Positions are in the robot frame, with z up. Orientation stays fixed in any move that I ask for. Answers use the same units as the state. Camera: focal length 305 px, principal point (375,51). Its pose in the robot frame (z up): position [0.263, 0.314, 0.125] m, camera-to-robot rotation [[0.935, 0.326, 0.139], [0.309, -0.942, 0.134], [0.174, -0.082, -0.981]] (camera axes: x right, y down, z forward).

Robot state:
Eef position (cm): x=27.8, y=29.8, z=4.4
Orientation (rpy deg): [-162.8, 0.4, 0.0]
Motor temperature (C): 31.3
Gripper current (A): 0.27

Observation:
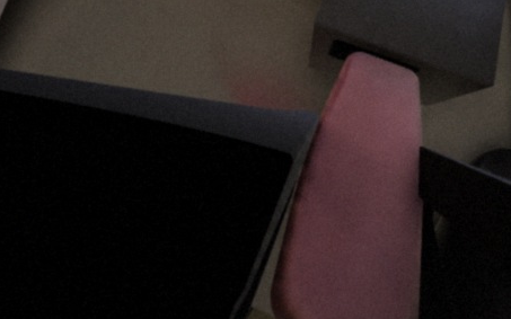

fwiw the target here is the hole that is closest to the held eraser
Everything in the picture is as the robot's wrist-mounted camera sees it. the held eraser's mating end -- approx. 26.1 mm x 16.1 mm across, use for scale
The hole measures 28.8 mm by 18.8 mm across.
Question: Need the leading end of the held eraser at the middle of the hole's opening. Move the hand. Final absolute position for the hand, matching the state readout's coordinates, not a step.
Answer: x=27.6, y=30.2, z=3.8

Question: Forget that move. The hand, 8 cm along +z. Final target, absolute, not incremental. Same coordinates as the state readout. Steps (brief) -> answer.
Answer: Now at x=27.8, y=29.8, z=4.4
Move by x=0.0, y=0.0, z=8.0
x: 27.8 + 0.0 = 27.8
y: 29.8 + 0.0 = 29.8
z: 4.4 + 8.0 = 12.4
Final answer: x=27.8, y=29.8, z=12.4
